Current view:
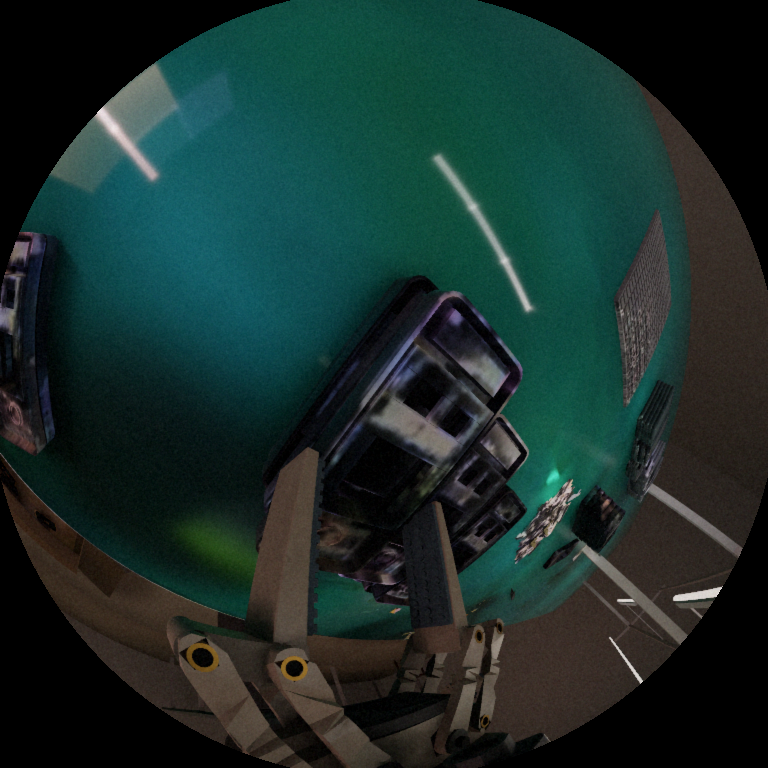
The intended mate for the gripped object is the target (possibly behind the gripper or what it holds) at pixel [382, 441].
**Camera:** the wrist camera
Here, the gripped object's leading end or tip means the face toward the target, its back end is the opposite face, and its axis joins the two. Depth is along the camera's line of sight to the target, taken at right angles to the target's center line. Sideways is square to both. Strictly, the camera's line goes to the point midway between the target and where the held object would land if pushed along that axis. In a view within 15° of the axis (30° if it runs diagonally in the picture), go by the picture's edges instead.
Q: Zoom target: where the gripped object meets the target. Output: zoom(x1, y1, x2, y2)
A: zoom(190, 160, 630, 600)
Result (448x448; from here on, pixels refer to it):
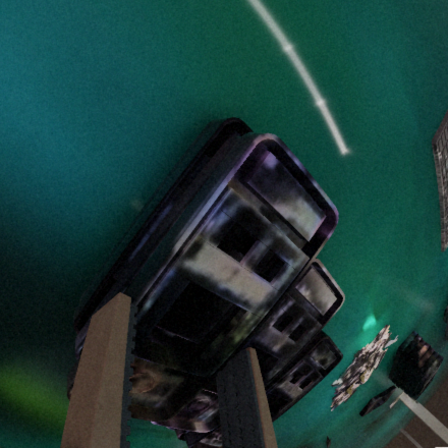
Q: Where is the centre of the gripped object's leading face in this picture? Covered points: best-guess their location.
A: (195, 301)
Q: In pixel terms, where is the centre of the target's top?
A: (196, 286)
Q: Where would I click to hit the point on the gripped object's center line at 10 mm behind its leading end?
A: (204, 315)
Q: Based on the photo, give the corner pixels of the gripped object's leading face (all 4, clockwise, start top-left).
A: (248, 124), (324, 209), (160, 405), (62, 379)
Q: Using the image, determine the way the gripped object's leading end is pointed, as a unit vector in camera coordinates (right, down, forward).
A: [-0.34, -0.33, 0.88]
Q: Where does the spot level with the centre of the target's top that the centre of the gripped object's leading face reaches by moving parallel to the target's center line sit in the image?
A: (185, 285)
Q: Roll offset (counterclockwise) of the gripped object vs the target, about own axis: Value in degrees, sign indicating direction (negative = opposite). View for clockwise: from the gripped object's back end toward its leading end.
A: 1.8
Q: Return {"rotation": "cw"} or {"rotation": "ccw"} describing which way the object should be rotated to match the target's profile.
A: {"rotation": "cw"}
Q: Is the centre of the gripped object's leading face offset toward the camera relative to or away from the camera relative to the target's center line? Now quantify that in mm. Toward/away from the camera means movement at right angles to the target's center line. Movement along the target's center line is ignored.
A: toward, 4 mm
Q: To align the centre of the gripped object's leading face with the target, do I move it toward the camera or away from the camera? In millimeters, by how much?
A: away, 4 mm
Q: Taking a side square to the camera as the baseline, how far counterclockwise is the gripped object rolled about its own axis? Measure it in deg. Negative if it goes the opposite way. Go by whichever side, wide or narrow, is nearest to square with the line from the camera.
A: 25.6
